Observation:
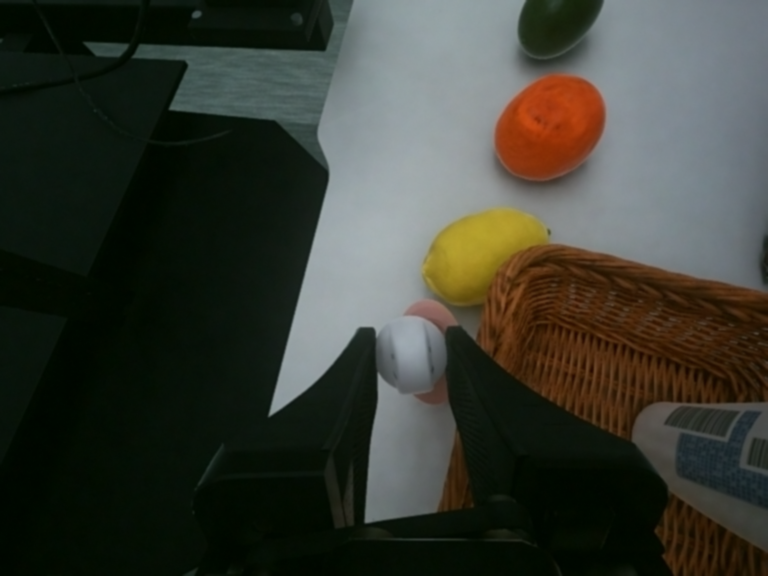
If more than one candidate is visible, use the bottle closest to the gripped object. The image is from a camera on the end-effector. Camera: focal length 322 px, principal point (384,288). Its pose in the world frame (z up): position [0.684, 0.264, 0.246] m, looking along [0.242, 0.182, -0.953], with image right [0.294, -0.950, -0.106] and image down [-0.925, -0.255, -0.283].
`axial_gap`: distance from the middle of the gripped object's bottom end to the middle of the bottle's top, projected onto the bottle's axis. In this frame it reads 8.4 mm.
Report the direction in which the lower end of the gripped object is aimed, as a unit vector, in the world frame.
[0.33, 0.19, -0.92]
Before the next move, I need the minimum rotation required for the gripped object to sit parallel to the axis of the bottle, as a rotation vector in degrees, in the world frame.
[-11, 19, 0]
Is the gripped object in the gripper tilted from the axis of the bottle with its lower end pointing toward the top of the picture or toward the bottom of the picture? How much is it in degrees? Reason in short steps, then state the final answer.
Lower end at (409,350)
10 mm back along its center line: (411,358)
If it were straight, that would be at (409,348)
The difference has a component of 10.5 px toward the bottom of the picture
At about 2.81 px/mm, that's 10.5 / 2.81 = 3.7 mm
Its top leans asin(3.7 / 10) = 22° that way, so its lower end points toward the top of the picture
=> 22° up
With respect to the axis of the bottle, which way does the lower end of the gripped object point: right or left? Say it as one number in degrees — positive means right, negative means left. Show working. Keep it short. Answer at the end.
Lower end at (409,350)
10 mm back along its center line: (411,358)
If it were straight, that would be at (409,348)
The difference has a component of 2.4 px right
At about 2.77 px/mm, that's 2.4 / 2.77 = 0.9 mm
Its top leans asin(0.9 / 10) = 5° that way, so its lower end points left
=> -5
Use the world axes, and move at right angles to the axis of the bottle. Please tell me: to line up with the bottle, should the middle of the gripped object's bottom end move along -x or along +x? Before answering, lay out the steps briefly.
Move right ≈ 8.6 mm, along [0.30, -0.96, 0.00]
Move toward the bottom of the picture ≈ -6.5 mm, along [-0.96, -0.30, 0.00]
x: 8.6 × 0.3 + -6.5 × -0.96 = 8.8 mm
=> +x
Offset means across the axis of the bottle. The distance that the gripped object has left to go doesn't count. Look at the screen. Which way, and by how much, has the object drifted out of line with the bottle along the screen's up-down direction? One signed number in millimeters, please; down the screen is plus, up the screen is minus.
+6.5 mm
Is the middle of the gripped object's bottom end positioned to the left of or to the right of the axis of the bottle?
Left
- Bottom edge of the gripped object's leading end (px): (409,385)
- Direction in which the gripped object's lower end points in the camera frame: [0.01, -0.09, 1.00]
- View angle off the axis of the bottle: 8°
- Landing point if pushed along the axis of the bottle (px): (410,352)
